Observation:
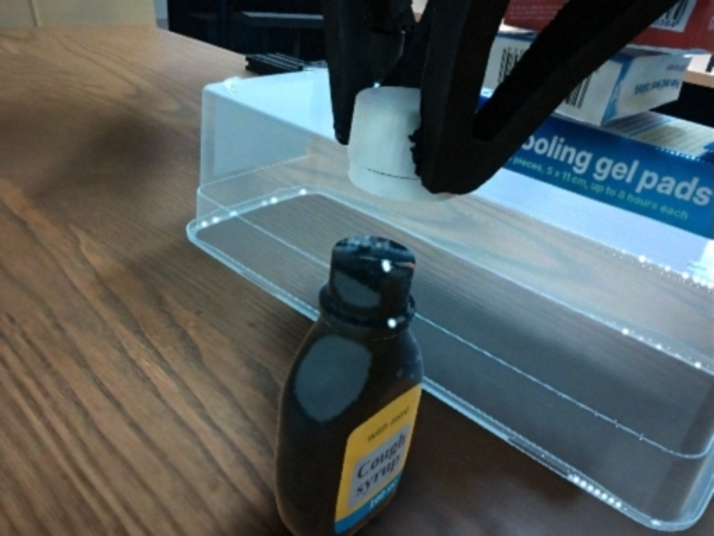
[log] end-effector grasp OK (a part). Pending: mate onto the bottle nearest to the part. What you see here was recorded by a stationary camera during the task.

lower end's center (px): (404, 182)
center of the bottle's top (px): (373, 255)
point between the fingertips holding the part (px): (398, 169)
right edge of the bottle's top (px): (415, 262)
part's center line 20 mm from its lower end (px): (416, 103)
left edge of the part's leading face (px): (348, 175)
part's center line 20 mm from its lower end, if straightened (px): (417, 104)
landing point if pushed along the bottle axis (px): (391, 264)
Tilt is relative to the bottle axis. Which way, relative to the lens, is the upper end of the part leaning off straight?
Away from the lens
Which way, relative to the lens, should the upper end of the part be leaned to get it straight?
Toward the lens
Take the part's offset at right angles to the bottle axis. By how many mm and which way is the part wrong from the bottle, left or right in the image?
5 mm right
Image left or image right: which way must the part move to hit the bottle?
Image left
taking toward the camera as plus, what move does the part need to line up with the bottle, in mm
-4 mm
